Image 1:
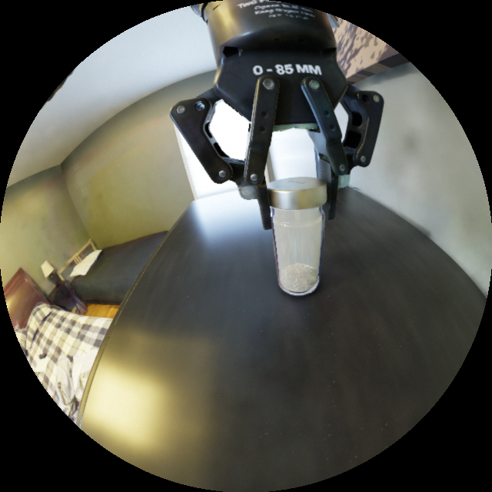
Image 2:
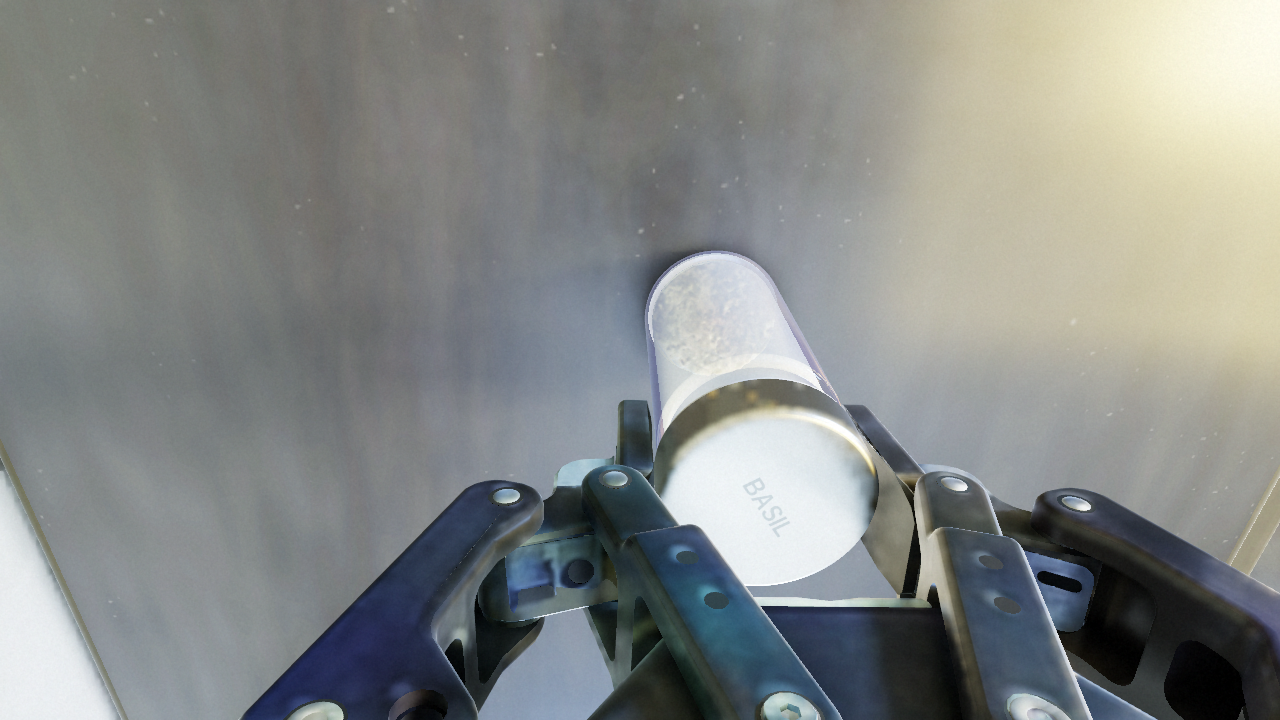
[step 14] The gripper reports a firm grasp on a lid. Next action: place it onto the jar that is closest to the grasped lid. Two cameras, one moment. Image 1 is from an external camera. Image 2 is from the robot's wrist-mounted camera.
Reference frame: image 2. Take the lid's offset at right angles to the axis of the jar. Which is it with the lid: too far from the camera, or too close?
Too close to the camera, 1 mm.
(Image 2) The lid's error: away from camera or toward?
Toward the camera.
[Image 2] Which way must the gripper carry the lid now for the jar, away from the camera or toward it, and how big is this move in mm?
Away from the camera, 1 mm.
